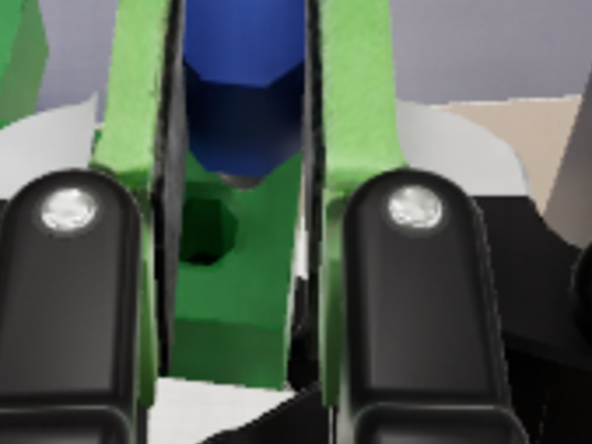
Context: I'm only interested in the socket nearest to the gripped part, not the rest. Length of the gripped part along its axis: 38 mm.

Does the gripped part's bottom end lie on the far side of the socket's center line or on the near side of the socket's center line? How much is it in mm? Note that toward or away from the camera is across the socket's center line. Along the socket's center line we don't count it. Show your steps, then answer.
Bottom at (243, 178), socket at (200, 225)
Gap along the axis ≈ 3.3 mm
Pushed straight in, it lands at (243, 190)
Its miss has a component of 31.3 px to the far side
Scale that way ≈ 7.3 px/mm
Offset = 31.3 / 7.3 = 4.3 mm
=> 4.3 mm to the far side
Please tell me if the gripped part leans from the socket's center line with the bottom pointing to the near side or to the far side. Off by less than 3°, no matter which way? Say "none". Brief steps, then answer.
Bottom at (243, 178)
30 mm back along its center line: (243, 57)
If it were straight, that would be at (238, 49)
The difference has a component of 8.1 px to the near side
At about 7.73 px/mm, that's 8.1 / 7.73 = 1.0 mm
Its top leans asin(1.0 / 30) = 2° that way, so its bottom points to the far side
=> none
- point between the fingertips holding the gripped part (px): (242, 7)
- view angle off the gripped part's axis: 26°
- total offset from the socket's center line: 7.1 mm
